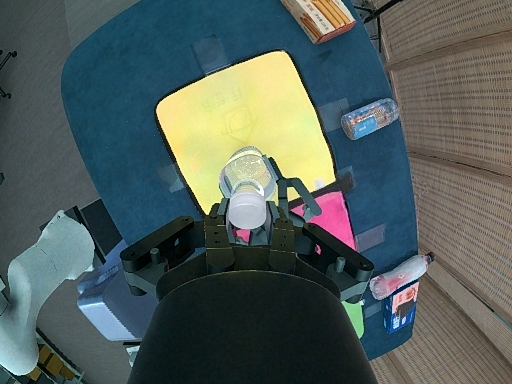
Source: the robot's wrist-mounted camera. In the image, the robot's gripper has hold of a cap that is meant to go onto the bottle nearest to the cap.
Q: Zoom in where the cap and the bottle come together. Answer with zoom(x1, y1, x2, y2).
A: zoom(190, 150, 290, 250)
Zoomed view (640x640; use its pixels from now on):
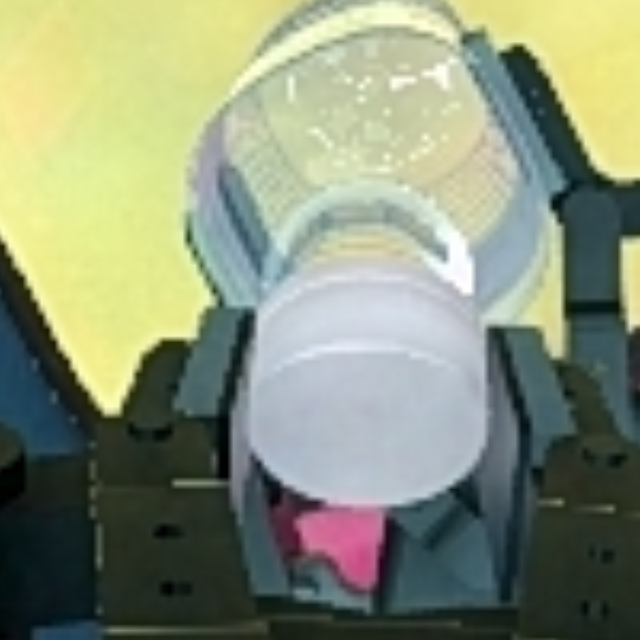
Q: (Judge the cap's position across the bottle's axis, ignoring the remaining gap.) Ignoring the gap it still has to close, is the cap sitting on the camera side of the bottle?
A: No
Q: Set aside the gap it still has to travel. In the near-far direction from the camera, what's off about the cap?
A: It's too far from the camera.
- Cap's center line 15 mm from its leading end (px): (367, 423)
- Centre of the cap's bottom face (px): (369, 342)
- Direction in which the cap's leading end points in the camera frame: [-0.01, -0.66, 0.75]
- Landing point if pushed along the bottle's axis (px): (369, 324)
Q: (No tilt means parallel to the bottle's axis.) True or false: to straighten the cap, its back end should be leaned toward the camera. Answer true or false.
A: true
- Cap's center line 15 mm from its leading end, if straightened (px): (369, 381)
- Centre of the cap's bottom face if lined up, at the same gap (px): (366, 329)
